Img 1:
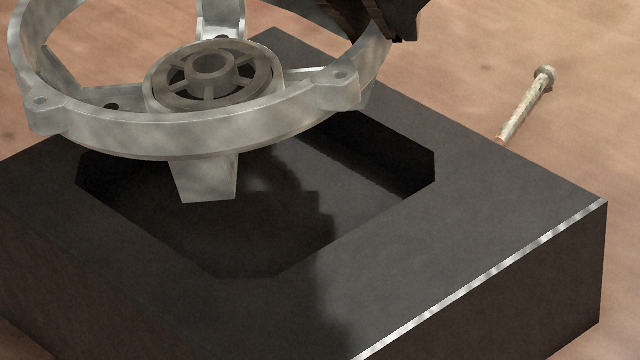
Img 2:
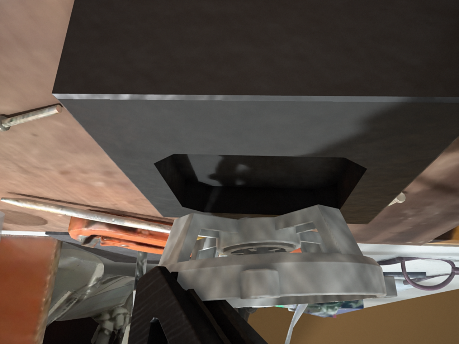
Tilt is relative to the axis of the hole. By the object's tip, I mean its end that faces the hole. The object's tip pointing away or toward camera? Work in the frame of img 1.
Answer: away

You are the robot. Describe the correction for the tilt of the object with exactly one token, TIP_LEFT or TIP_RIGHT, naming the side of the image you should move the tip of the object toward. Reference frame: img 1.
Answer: TIP_LEFT

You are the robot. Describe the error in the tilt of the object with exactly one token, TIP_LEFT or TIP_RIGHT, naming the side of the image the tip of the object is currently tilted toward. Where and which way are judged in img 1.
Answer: TIP_RIGHT

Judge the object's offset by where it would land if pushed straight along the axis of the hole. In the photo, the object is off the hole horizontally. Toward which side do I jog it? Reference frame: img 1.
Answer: The right side

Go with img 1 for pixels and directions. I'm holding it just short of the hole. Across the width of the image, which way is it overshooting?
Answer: To the left.

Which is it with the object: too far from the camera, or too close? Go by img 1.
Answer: Too far from the camera, 10 mm.

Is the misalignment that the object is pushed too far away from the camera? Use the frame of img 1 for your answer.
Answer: Yes

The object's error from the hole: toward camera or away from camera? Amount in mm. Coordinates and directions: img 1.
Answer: Away from camera, 10 mm.
